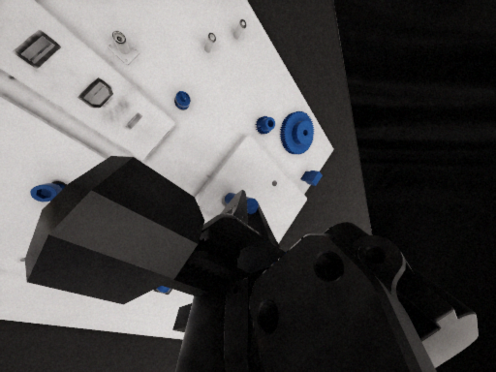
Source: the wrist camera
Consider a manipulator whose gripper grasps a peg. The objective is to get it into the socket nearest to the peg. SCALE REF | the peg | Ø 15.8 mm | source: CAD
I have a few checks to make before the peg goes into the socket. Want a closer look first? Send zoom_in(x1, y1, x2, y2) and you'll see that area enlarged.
zoom_in(180, 150, 280, 250)
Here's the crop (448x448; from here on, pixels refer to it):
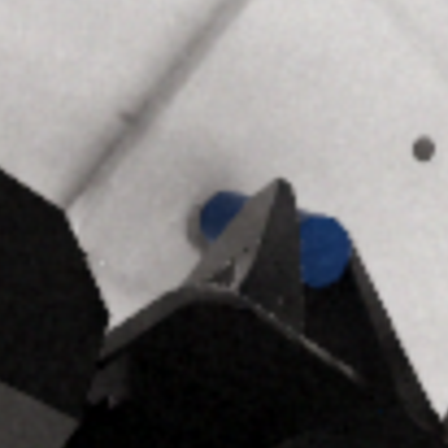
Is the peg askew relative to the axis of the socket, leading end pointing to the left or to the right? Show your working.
Leading end at [225, 219]
30 mm back along its center line: [278, 237]
If it were straight, that would be at [272, 251]
The difference has a component of 6.3 px to the right
At about 3.87 px/mm, that's 6.3 / 3.87 = 1.6 mm
Its rear end leans asin(1.6 / 30) = 3° that way, so its leading end points to the left
So: left
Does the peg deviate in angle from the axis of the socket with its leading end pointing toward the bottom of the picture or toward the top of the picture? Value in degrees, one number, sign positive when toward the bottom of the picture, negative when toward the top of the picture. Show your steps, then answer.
Leading end at [225, 219]
30 mm back along its center line: [278, 237]
If it were straight, that would be at [272, 251]
The difference has a component of 12.9 px toward the top of the picture
At about 4.02 px/mm, that's 12.9 / 4.02 = 3.2 mm
Its rear end leans asin(3.2 / 30) = 6° that way, so its leading end points toward the bottom of the picture
So: +6
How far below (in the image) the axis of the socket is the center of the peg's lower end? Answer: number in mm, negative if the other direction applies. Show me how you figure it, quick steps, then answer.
Leading end at [225, 219], socket at [215, 226]
Gap along the axis ≈ 3.7 mm
Pushed straight in, it lands at [220, 215]
Its miss has a component of 10.2 px toward the top of the picture
Scale that way ≈ 3.45 px/mm
Offset = 10.2 / 3.45 = 3.0 mm
So: -3.0
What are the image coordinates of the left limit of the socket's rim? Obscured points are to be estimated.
[185, 231]
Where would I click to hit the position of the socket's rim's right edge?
[243, 222]
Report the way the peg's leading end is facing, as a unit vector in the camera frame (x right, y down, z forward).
[-0.51, -0.07, 0.86]
